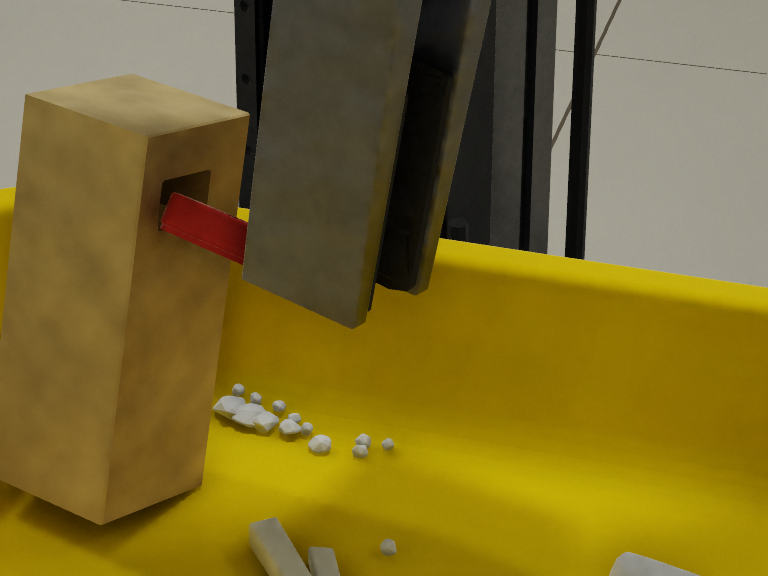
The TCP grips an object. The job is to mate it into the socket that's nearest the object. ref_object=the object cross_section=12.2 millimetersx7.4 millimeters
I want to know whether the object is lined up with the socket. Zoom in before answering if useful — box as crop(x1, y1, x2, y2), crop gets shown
crop(120, 90, 340, 310)
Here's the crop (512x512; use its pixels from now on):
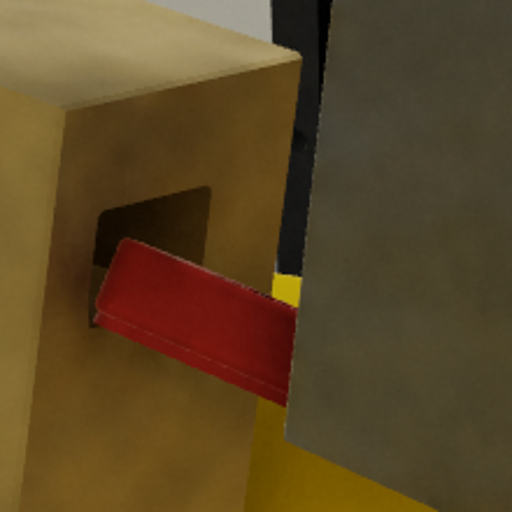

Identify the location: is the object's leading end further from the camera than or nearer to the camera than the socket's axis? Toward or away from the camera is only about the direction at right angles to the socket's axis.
Nearer

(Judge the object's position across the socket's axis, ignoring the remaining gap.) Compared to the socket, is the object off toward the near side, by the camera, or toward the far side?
Toward the near side, 5.8 mm.

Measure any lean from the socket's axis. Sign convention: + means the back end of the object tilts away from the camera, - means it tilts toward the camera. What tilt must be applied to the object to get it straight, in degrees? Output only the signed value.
-2

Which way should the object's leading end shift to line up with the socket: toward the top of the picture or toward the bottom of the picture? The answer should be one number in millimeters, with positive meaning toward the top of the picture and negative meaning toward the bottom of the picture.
+2.9

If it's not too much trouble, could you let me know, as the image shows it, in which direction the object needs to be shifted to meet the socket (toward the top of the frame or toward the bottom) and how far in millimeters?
Toward the top of the frame, 2.9 mm

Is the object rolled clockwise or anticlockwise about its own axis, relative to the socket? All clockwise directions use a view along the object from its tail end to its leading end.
Clockwise

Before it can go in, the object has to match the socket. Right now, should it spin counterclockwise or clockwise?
counterclockwise

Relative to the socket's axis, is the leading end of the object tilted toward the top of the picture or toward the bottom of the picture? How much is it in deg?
3° up
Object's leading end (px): x=121, y=283
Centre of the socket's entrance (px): x=149, y=256
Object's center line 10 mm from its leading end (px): x=216, y=324
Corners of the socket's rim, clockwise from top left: x=98, y=211, x=213, y=183, x=198, y=299, x=84, y=330
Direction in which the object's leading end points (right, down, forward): [-0.81, -0.35, 0.48]
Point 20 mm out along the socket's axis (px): x=339, y=325
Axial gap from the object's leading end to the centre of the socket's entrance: 2.4 mm
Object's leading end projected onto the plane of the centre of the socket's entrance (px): x=99, y=274
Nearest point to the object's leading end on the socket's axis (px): x=171, y=264
